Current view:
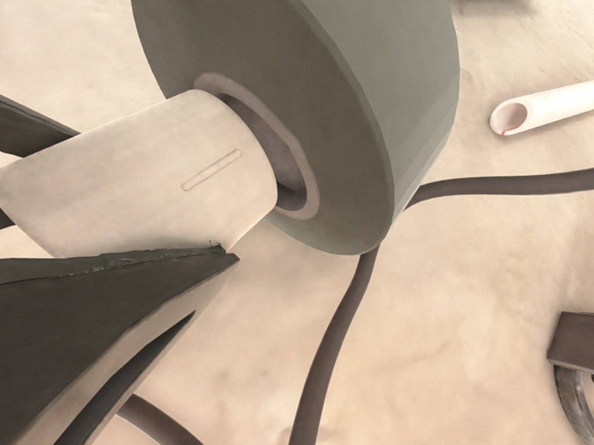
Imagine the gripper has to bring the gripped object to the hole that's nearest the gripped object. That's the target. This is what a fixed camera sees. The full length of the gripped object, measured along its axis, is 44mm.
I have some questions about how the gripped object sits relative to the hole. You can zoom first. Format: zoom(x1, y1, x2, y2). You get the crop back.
zoom(70, 10, 390, 330)
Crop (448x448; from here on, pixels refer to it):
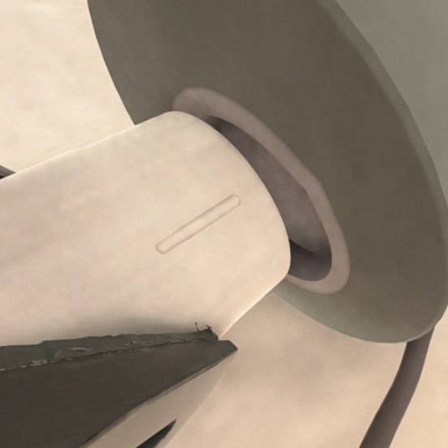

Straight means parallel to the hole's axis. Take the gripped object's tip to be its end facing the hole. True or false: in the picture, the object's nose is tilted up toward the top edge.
False

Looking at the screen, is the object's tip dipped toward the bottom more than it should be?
Yes

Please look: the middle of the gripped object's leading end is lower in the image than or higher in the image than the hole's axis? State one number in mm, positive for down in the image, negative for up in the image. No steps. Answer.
-5

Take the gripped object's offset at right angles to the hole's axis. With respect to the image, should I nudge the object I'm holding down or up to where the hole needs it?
down

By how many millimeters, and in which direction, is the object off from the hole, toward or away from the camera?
3 mm away from the camera

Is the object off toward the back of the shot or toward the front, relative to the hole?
Toward the back

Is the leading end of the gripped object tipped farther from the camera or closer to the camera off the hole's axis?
farther

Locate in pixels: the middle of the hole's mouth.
(258, 213)

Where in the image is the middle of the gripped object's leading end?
(225, 209)

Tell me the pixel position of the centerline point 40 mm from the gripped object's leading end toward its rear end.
(48, 327)

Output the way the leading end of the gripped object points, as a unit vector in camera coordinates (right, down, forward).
[0.62, -0.64, 0.45]

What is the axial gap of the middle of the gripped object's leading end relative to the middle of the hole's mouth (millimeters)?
4 mm

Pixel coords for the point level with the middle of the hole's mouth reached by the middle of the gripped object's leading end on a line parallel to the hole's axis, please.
(238, 198)

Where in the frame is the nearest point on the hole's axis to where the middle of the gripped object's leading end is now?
(245, 224)
